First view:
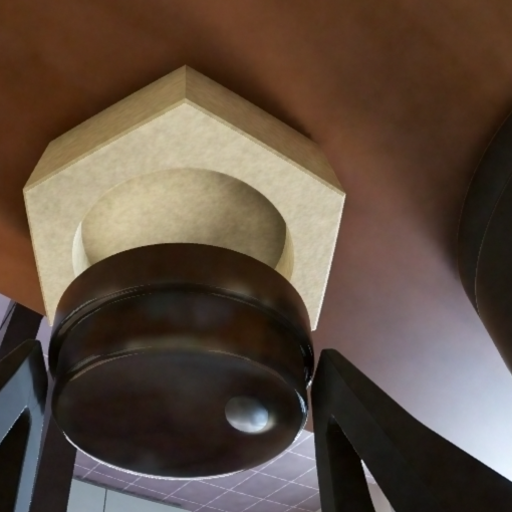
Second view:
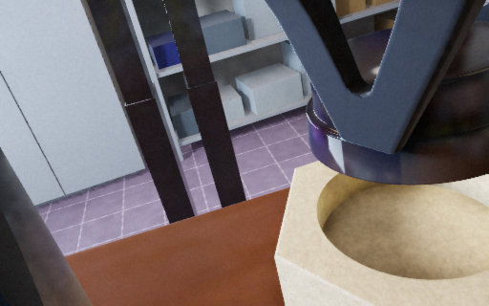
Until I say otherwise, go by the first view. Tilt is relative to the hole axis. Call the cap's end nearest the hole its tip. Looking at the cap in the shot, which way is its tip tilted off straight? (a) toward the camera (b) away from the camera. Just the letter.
a
